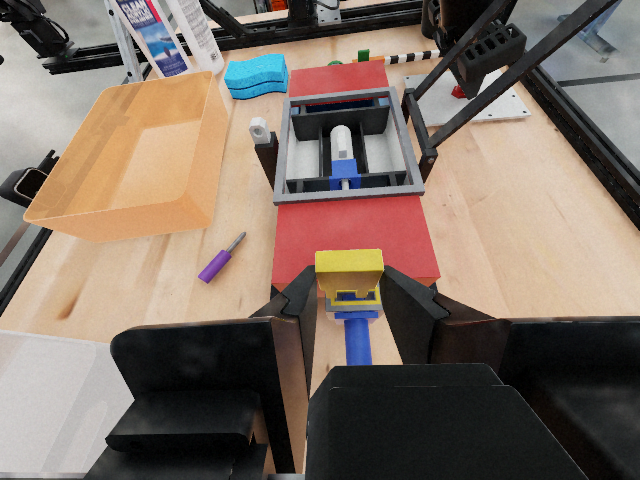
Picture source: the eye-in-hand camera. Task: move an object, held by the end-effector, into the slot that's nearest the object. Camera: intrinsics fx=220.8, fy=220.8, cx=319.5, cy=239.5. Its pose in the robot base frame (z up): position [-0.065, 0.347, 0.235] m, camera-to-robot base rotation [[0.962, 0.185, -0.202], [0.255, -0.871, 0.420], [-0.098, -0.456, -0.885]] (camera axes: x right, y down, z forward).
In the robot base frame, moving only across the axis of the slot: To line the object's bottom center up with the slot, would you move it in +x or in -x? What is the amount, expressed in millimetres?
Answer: +x, 6 mm

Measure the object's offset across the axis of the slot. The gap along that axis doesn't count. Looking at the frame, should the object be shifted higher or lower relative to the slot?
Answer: Higher
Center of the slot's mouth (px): (354, 296)

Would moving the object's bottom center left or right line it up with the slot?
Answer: Right

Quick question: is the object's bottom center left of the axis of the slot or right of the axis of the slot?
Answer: Left
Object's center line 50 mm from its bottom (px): (348, 269)

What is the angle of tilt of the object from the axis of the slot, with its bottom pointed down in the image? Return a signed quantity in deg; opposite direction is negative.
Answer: 2

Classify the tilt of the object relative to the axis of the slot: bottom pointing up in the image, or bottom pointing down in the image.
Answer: Down
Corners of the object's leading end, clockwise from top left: (328, 295), (364, 294), (364, 298), (328, 298)

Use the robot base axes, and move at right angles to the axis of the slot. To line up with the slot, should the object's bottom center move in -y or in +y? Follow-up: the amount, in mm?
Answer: +y, 3 mm
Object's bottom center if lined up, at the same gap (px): (355, 294)

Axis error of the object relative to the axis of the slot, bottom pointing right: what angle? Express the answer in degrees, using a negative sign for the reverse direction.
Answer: -1

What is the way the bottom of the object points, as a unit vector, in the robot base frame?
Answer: [0.00, -0.04, -1.00]
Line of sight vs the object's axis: 15 deg

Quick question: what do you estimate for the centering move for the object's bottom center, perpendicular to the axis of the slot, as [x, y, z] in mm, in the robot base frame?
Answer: [5.7, 2.8, 0.0]
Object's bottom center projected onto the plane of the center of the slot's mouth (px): (346, 298)

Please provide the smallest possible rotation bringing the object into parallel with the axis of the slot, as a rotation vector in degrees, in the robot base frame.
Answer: [2, 0, 0]
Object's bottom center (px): (346, 296)
